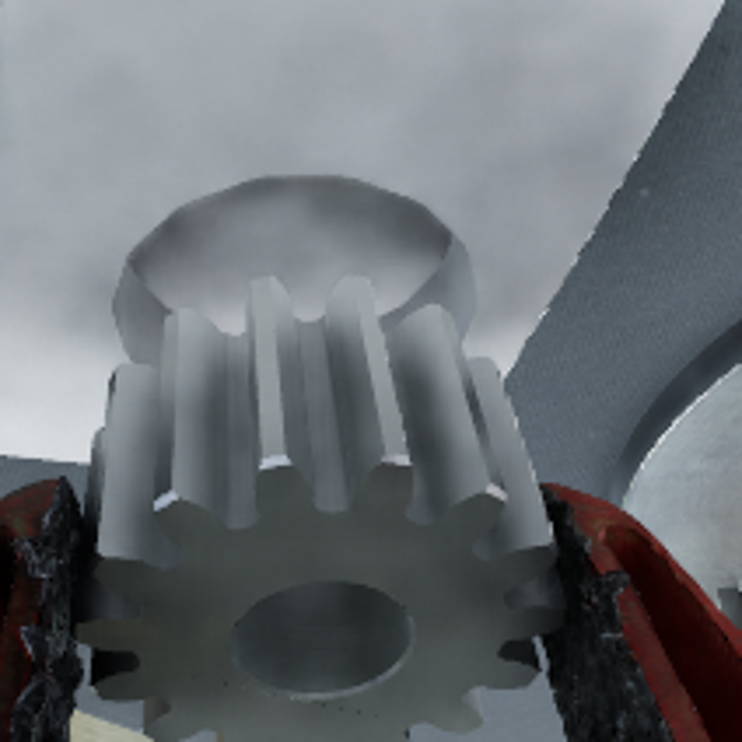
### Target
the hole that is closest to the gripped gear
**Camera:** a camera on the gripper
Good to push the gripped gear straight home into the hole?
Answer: Not yet. Tilt the gripped gear's rear end 14 degrees away from the viewer, pivoting on its leading end. Shift the gripped gear 6 mm away from the viewer. Then slide it straight in.
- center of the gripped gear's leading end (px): [303, 449]
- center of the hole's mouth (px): [296, 314]
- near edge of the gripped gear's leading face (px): [288, 270]
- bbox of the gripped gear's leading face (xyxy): [96, 272, 508, 589]
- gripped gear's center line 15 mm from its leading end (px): [314, 558]
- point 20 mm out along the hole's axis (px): [306, 452]
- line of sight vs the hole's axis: 48 degrees
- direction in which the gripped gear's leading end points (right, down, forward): [0.00, -0.66, 0.75]
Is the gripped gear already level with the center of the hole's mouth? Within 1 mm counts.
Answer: no
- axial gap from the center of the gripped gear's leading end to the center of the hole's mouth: 24 mm
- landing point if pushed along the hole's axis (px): [291, 280]
